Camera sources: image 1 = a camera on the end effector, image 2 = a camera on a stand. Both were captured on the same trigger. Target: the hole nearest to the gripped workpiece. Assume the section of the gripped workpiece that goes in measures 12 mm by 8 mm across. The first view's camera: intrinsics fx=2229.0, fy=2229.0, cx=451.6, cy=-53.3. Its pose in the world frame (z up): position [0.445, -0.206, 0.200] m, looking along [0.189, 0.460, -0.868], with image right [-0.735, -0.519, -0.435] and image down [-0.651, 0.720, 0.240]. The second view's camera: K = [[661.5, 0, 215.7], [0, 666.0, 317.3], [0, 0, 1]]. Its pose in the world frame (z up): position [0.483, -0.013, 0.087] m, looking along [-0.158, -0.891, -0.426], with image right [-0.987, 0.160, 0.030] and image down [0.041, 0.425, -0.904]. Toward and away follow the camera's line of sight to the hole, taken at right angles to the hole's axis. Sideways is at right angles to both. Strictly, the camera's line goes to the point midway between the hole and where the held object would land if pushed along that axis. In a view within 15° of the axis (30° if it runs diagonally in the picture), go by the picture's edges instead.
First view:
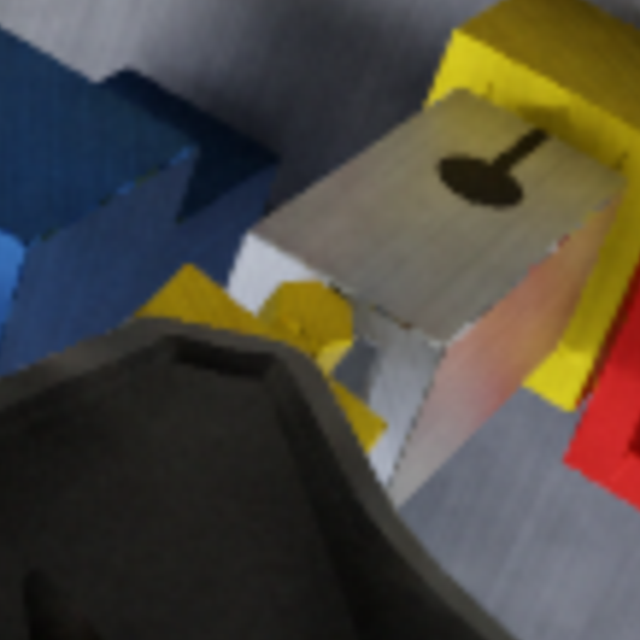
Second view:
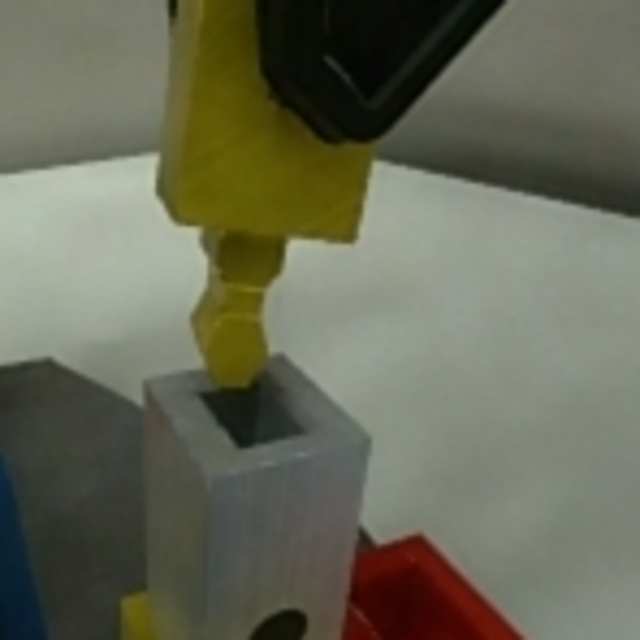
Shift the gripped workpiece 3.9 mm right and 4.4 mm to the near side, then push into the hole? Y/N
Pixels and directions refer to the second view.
No. Swing the gripped workpiece's rear end 6° left and 8° to the near side, pivoting on its leading end. Turn it 14° counterclockwise, as seen from its rear end. Then make that move, and slide it straight in.
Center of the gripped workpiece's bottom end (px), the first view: x=297, y=338
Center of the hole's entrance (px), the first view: x=306, y=386
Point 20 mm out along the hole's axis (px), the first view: x=185, y=487
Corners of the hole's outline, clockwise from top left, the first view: x=282, y=292, x=380, y=352, x=330, y=479, x=235, y=418
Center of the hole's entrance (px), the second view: x=251, y=405
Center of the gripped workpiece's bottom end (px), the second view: x=221, y=368
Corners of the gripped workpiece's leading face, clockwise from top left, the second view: x=194, y=350, x=232, y=353, x=252, y=389, x=208, y=386
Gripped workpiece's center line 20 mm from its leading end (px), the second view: x=245, y=212
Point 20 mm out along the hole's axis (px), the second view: x=260, y=250
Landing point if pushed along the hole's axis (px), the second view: x=221, y=385
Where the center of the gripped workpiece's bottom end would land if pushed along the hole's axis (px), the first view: x=311, y=327
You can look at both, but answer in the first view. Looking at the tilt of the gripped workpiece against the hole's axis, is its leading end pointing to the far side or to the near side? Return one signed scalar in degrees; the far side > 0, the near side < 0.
8
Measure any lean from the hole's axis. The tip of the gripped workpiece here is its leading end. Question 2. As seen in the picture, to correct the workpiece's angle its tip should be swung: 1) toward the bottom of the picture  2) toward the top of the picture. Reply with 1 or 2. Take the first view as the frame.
1
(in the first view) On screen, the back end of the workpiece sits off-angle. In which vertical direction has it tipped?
Down
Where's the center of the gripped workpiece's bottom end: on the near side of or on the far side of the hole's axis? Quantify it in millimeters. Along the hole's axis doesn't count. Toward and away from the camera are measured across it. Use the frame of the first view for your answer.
4.5 mm to the near side
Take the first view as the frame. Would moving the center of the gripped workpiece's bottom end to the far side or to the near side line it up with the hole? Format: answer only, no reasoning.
Far side
